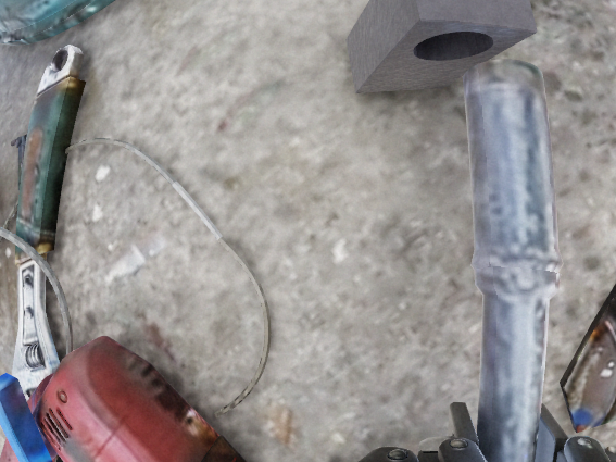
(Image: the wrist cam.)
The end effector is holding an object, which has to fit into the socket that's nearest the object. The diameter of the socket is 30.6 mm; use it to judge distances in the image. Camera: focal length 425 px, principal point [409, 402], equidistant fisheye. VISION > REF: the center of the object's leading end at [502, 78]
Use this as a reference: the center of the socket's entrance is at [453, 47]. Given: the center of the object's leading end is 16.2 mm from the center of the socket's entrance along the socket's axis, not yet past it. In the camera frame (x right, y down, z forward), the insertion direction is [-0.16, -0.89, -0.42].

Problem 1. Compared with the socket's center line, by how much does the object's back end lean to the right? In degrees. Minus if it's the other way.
-4
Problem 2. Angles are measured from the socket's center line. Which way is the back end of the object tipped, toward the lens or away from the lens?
Toward the lens
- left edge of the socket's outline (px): [413, 54]
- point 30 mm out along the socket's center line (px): [467, 117]
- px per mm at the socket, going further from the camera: 0.9
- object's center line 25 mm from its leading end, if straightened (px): [513, 140]
